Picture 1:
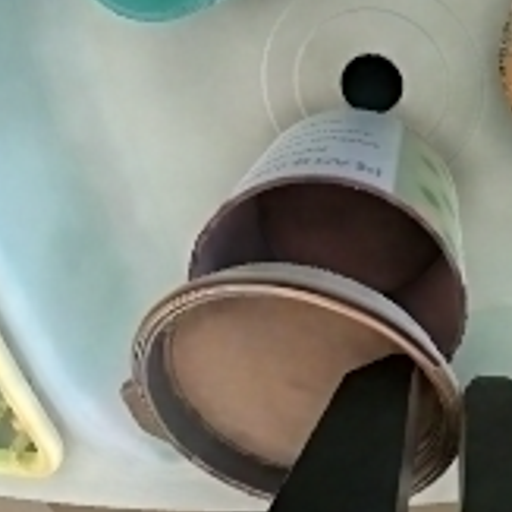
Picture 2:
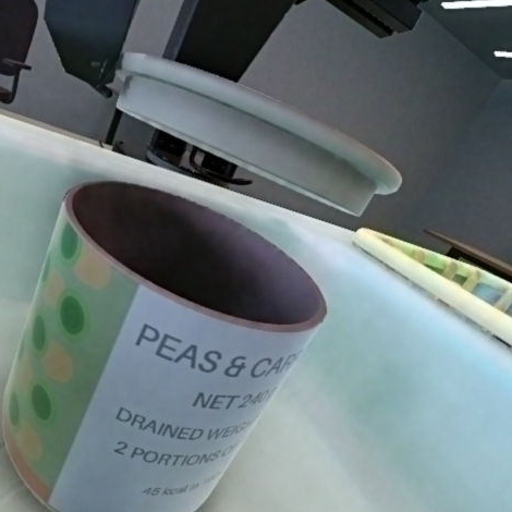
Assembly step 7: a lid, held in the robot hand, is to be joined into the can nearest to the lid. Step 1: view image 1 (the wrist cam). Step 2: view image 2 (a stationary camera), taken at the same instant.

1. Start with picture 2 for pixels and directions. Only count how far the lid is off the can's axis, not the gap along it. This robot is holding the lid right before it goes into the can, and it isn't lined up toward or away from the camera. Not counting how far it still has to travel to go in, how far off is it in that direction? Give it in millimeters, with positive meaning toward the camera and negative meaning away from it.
-6 mm
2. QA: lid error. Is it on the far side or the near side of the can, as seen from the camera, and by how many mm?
Far side, 6 mm
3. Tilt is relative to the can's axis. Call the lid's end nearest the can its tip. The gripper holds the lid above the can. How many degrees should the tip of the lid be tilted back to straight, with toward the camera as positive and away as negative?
-6.0°
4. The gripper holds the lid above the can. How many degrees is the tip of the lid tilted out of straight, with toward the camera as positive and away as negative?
+6.0°
